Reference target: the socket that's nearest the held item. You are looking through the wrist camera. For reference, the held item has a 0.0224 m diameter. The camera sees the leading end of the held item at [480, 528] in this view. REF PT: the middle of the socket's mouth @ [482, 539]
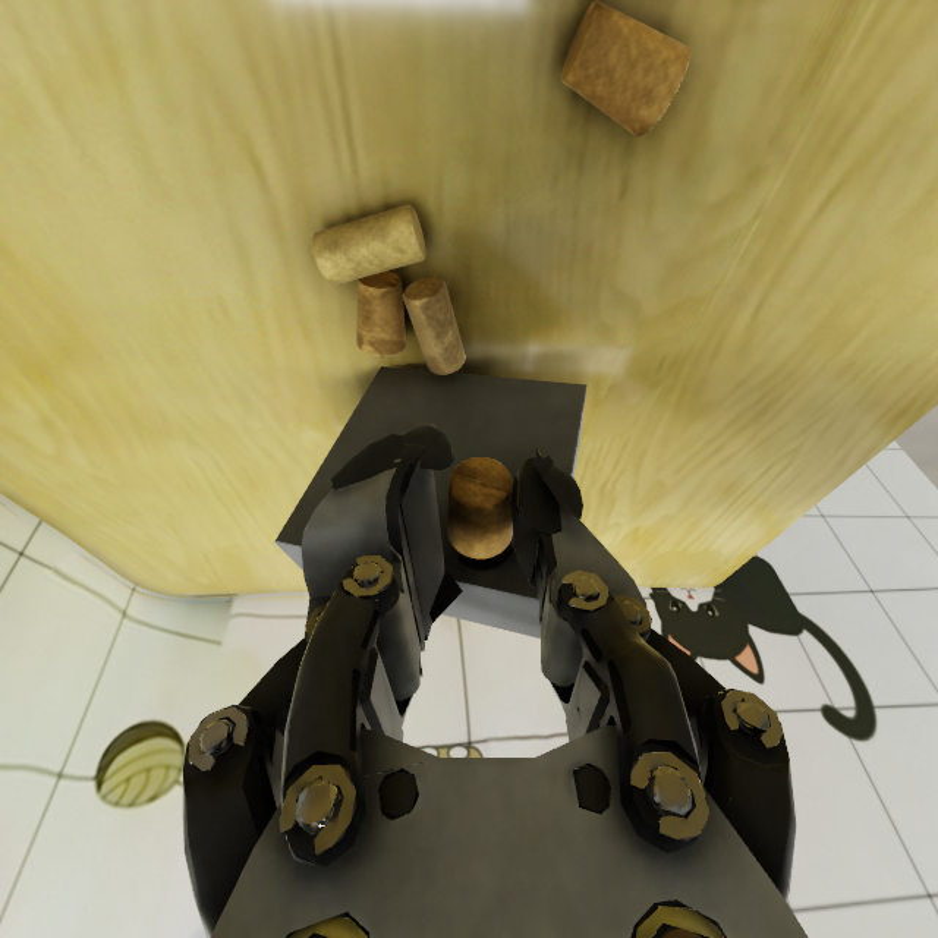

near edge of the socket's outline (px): [488, 569]
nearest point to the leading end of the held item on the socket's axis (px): [480, 528]
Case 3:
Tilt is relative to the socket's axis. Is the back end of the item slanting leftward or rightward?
It slants rightward.
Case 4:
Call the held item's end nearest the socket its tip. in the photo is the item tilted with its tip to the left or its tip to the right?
left
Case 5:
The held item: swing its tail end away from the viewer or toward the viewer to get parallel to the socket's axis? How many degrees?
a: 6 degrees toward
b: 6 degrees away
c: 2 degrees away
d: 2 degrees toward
b
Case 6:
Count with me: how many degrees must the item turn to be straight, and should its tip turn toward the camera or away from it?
6 degrees, toward the camera.
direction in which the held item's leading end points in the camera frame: [0.02, 0.55, 0.84]
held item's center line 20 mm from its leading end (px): [480, 499]
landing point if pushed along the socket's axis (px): [482, 539]
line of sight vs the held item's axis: 25 degrees
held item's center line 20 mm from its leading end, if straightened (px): [473, 495]
